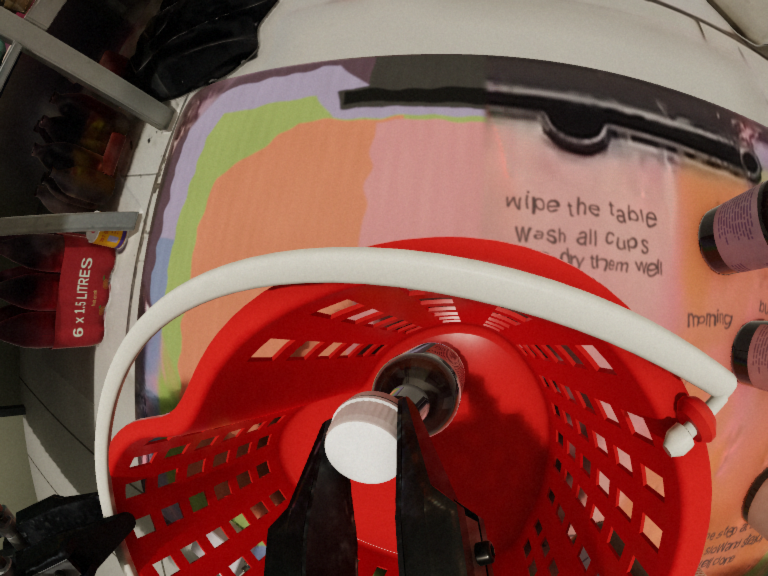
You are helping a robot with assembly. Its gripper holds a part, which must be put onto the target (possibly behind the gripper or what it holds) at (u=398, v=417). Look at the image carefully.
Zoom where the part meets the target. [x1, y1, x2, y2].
[320, 370, 440, 490]
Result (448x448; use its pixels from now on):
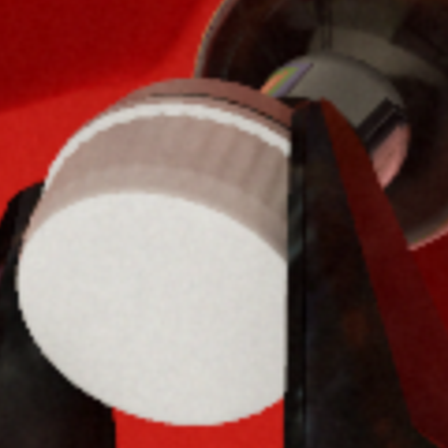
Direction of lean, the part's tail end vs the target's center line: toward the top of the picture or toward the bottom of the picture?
down
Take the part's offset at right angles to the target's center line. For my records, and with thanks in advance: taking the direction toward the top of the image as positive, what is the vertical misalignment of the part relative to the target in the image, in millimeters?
+2.3 mm
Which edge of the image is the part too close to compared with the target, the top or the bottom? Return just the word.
top
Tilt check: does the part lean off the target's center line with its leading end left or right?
left
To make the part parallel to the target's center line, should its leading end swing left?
no
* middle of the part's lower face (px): (212, 196)
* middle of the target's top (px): (292, 175)
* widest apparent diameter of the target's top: 168 px
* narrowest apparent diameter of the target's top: 154 px
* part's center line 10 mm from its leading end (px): (180, 272)
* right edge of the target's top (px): (376, 181)
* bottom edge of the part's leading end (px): (221, 305)
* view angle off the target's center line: 22°
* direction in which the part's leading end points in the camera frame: [0.20, -0.19, 0.96]
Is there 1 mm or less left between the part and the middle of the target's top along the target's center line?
no
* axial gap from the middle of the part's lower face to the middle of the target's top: 13.8 mm
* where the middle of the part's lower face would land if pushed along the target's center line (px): (258, 148)
